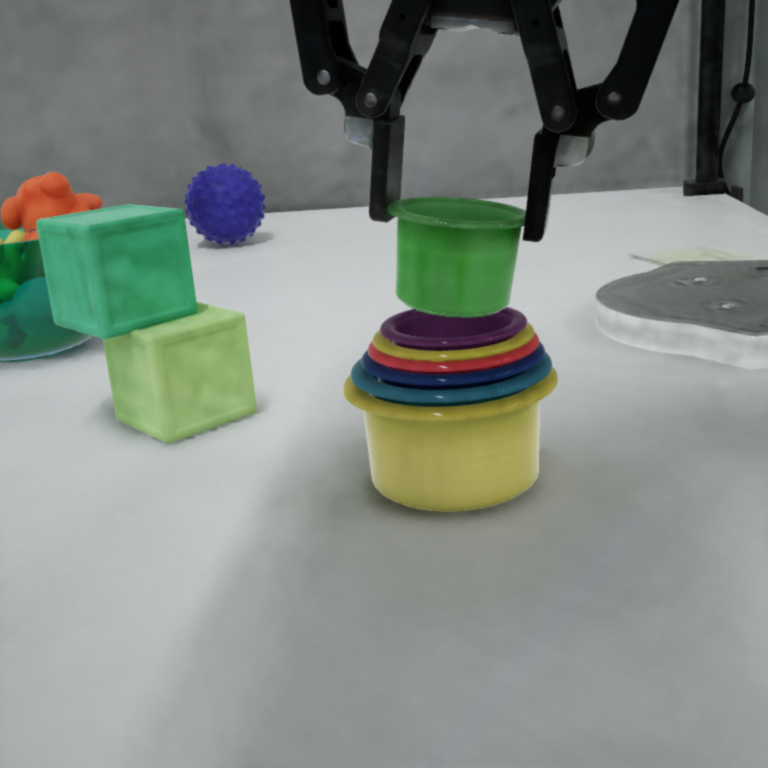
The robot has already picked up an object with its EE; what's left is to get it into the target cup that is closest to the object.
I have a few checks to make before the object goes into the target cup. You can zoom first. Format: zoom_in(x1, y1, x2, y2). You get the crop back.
zoom_in(330, 170, 570, 410)
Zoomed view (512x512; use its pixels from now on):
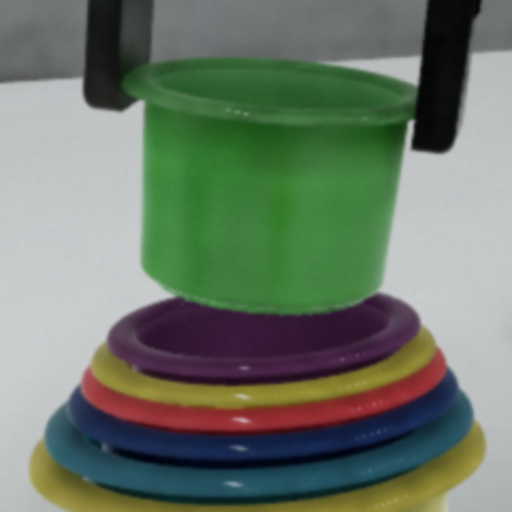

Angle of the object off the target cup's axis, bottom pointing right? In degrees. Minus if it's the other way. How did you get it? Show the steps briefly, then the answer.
Bottom at (260, 283)
30 mm back along its center line: (274, 121)
If it were straight, that would be at (251, 120)
The difference has a component of 23.4 px right
At about 5.62 px/mm, that's 23.4 / 5.62 = 4.2 mm
Its upper end leans asin(4.2 / 30) = 8° that way, so its bottom points left
=> -8

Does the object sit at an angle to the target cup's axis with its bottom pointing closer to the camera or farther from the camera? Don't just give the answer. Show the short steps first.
If it were straight, the object would be seen about 76° from end-on
It's seen about 74° from end-on
Its upper end leans 76 - 74 = 2° closer to the camera, so its bottom points farther from the camera
=> Farther

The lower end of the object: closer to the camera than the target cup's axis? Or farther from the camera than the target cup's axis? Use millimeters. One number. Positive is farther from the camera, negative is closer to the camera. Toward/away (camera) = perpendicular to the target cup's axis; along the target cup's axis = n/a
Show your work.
Bottom at (260, 283), target cup at (262, 319)
Gap along the axis ≈ 9.3 mm
Pushed straight in, it lands at (263, 332)
Its miss has a component of 12.6 px closer to the camera
Scale that way ≈ 1.41 px/mm
Offset = 12.6 / 1.41 = 8.9 mm
=> -8.9
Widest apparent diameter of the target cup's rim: 261 px
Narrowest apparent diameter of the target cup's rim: 67 px
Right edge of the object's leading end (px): (376, 291)
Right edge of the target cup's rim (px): (393, 311)
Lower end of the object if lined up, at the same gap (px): (259, 271)
